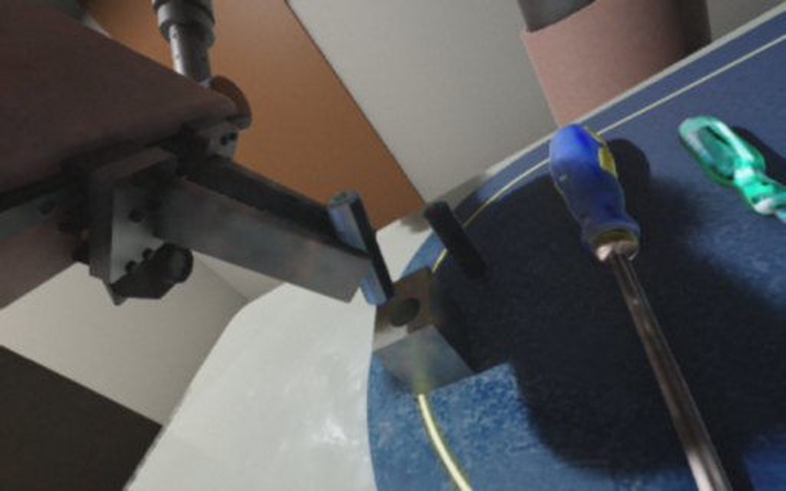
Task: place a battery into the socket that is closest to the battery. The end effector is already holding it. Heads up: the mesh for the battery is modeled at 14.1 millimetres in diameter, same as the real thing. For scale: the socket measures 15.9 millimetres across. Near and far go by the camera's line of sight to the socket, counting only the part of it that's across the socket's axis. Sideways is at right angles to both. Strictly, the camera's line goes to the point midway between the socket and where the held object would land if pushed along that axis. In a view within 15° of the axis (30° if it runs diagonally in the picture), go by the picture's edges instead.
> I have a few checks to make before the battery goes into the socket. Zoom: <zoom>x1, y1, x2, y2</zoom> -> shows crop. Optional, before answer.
<zoom>280, 150, 450, 320</zoom>
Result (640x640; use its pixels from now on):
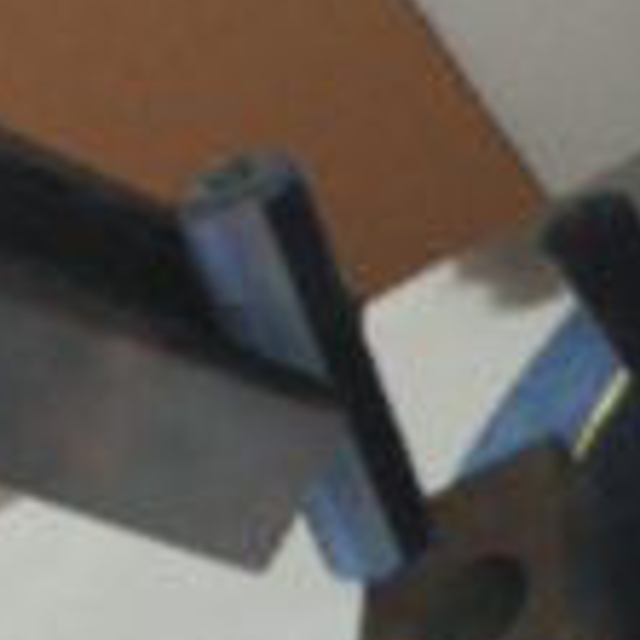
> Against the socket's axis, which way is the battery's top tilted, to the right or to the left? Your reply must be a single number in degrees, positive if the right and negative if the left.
16
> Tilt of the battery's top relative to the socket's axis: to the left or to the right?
Right
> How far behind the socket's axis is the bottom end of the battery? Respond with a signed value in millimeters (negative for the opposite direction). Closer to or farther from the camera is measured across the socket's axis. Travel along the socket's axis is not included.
9.8
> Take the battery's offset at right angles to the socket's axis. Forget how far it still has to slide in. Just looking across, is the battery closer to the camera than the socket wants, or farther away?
farther away
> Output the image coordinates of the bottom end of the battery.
[381, 547]
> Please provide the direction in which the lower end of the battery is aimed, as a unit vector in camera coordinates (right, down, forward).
[0.29, 0.83, 0.47]
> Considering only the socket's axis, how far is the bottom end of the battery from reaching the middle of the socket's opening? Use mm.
8.2 mm
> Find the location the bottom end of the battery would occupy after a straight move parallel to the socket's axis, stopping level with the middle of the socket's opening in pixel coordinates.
[420, 590]
